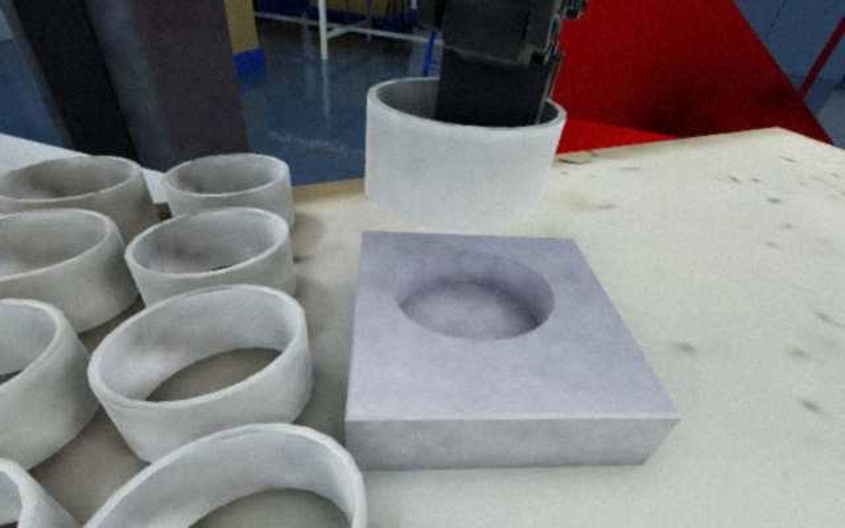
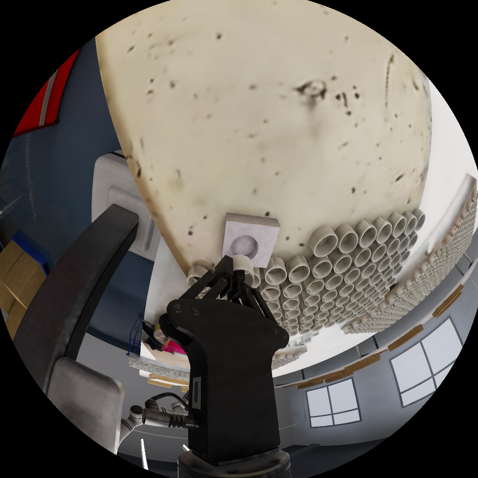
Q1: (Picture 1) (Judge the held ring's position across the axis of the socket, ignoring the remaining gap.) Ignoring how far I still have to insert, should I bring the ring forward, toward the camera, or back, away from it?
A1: I should bring it forward.
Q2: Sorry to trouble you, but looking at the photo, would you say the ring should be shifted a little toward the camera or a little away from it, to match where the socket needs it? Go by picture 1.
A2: toward
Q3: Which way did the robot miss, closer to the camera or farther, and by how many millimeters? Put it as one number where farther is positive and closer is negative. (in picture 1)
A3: +4 mm
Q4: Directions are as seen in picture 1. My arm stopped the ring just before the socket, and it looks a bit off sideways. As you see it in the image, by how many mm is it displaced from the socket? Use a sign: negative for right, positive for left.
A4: +8 mm
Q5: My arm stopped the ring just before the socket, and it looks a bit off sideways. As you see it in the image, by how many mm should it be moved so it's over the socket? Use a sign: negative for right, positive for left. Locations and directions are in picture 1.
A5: -8 mm
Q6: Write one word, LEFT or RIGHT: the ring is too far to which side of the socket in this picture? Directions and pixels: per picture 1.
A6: LEFT
